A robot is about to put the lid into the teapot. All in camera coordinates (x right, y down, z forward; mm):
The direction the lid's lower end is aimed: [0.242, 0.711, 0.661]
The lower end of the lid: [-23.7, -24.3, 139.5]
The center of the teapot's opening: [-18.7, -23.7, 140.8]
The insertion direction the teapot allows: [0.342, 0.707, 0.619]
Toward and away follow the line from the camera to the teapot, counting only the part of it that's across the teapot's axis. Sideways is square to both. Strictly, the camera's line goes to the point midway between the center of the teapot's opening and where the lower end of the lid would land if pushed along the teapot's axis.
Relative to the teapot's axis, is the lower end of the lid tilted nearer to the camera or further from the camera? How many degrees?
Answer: further, 3.6°
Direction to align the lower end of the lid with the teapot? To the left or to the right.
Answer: right
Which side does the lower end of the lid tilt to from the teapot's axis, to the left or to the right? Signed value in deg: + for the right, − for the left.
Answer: -5.0
